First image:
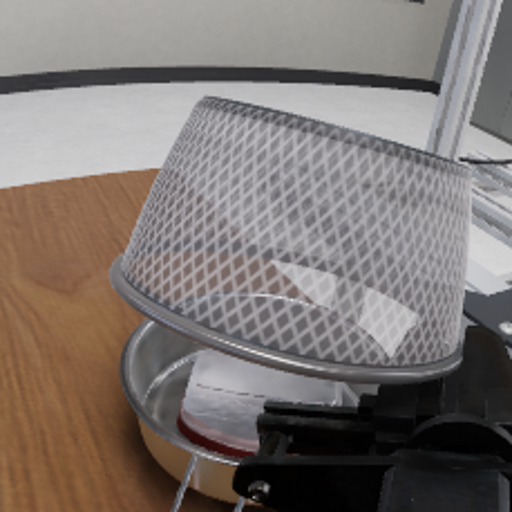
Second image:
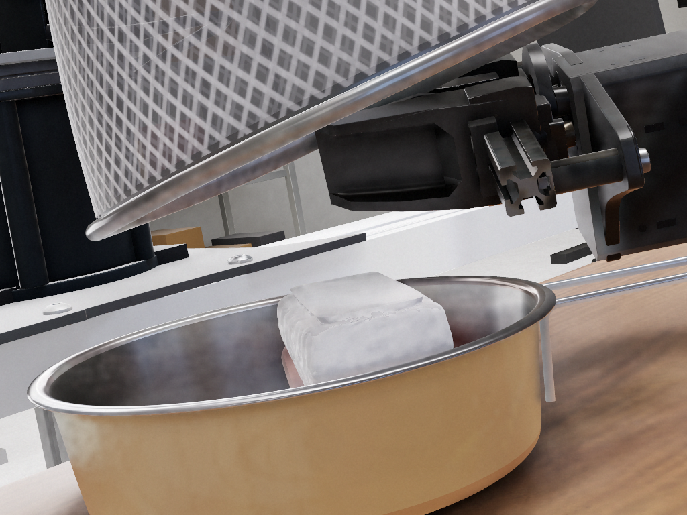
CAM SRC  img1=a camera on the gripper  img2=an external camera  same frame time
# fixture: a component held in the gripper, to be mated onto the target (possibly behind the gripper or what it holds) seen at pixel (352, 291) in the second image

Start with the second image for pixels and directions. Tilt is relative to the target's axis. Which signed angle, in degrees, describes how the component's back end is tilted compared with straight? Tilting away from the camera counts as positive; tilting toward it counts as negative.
+3°

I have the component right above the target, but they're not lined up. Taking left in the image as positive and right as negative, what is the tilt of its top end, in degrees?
16°

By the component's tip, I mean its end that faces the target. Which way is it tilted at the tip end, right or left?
right

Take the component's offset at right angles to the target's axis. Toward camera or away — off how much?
4.5 mm away from the camera.

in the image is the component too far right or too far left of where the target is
too far right

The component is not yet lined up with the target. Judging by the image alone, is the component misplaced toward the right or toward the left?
Toward the right
